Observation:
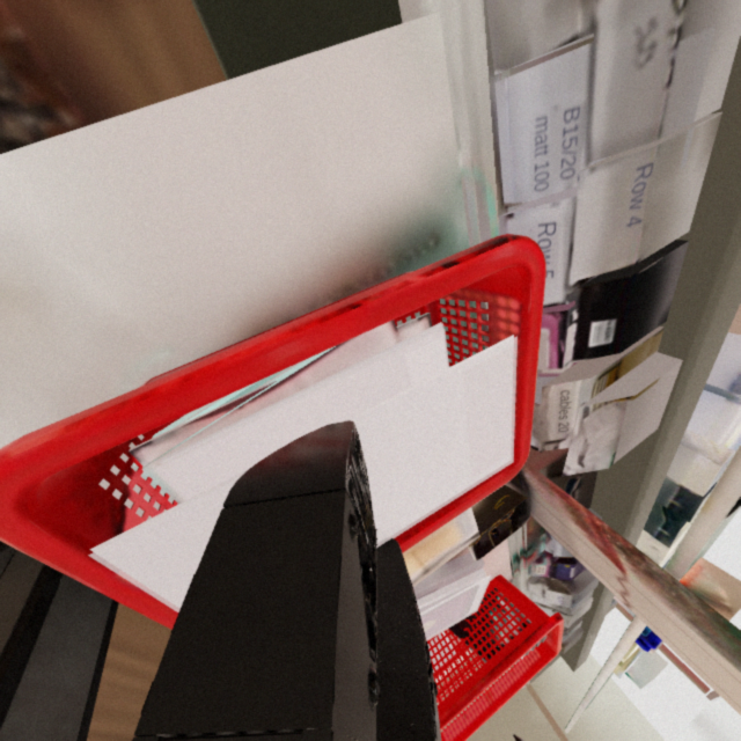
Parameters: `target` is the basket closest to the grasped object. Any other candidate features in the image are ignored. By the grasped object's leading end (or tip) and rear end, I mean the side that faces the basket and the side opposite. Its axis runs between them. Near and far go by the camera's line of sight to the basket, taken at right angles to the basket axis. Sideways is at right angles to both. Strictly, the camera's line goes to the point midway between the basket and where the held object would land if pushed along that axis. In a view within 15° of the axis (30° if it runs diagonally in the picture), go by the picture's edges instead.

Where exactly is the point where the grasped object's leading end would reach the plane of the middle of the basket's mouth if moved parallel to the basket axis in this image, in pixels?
[352, 463]
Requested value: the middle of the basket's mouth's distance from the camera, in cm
17.5 cm
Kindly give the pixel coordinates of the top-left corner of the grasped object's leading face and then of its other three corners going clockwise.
[90, 549], [513, 334], [510, 459], [227, 639]
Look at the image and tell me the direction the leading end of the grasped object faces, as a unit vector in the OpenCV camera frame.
[-0.42, -0.42, 0.81]
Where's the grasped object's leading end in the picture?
[367, 490]
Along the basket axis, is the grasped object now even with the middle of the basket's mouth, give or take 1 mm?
No
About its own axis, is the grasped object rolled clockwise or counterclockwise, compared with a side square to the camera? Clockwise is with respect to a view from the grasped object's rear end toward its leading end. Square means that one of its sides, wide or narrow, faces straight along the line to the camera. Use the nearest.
Clockwise
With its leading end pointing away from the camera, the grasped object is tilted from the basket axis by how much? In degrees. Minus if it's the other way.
0
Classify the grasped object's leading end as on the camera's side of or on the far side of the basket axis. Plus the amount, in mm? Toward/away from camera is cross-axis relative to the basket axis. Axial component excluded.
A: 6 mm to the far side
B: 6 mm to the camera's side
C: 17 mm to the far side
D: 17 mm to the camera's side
D
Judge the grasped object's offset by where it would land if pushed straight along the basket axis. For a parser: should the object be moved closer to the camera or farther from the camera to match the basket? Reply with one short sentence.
It should be moved farther from the camera.
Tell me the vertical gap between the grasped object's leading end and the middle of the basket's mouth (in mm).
19
